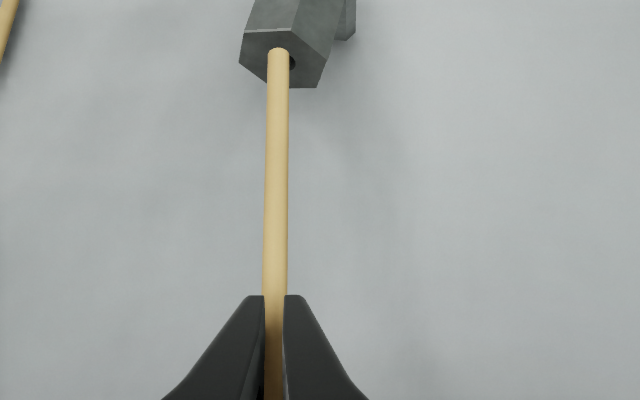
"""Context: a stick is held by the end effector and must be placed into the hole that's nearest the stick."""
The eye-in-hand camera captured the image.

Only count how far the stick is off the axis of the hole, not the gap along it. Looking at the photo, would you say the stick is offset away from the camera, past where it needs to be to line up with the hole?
No

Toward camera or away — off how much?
8.8 mm toward the camera.

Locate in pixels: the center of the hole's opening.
(281, 61)

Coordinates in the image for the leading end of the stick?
(278, 53)

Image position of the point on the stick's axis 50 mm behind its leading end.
(275, 263)

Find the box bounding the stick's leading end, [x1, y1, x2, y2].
[268, 46, 289, 60]

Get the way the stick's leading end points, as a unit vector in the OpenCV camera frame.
[-0.02, -0.88, 0.47]

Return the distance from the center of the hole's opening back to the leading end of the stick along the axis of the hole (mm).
5.1 mm

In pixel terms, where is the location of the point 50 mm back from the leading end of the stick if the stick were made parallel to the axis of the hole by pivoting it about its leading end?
(213, 257)

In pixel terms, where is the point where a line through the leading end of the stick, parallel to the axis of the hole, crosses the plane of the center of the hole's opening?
(284, 36)
